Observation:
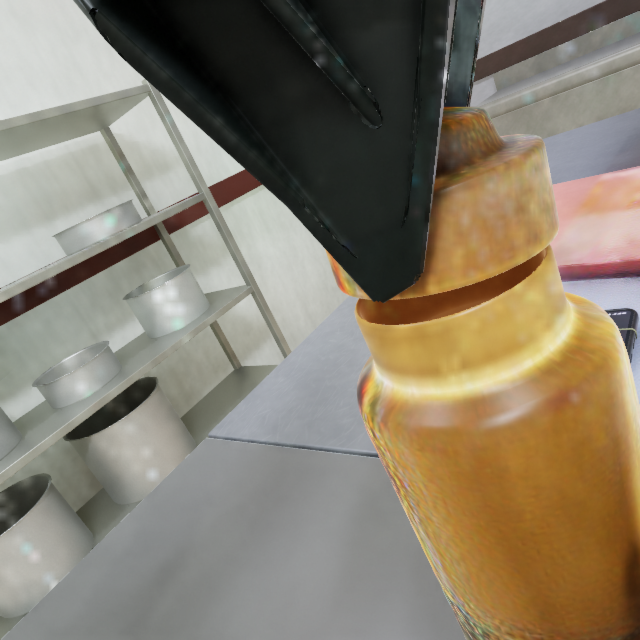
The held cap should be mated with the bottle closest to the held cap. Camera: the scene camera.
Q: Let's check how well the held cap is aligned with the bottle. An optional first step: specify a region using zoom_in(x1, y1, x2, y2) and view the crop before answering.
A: zoom_in(310, 120, 640, 450)
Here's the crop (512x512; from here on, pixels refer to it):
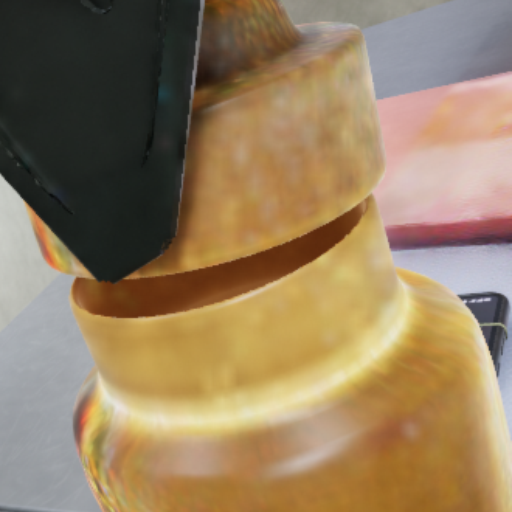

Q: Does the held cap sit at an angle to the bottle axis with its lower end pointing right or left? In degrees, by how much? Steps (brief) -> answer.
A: Lower end at [202, 204]
10 mm back along its center line: [187, 148]
If it were straight, that would be at [182, 149]
The difference has a component of 5.3 px right
At about 6.3 px/mm, that's 5.3 / 6.3 = 0.8 mm
Its top leans asin(0.8 / 10) = 5° that way, so its lower end points left
=> left, 5°

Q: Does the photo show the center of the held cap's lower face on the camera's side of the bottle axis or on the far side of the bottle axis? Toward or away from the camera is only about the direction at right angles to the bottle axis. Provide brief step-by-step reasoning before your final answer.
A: Lower end at [202, 204], bottle at [209, 240]
Gap along the axis ≈ 4.8 mm
Pushed straight on, it lands at [210, 229]
Its miss has a component of 10.0 px away from the camera
Scale that way ≈ 2.02 px/mm
Offset = 10.0 / 2.02 = 5.0 mm
=> far side
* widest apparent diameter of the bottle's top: 325 px
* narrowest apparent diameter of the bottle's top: 111 px
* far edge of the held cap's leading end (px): [187, 163]
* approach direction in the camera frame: [0.40, 0.85, 0.34]
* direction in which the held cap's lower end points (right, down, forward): [0.33, 0.87, 0.36]
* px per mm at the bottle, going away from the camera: 2.1
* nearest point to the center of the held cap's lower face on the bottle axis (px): [200, 214]
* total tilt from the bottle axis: 5°
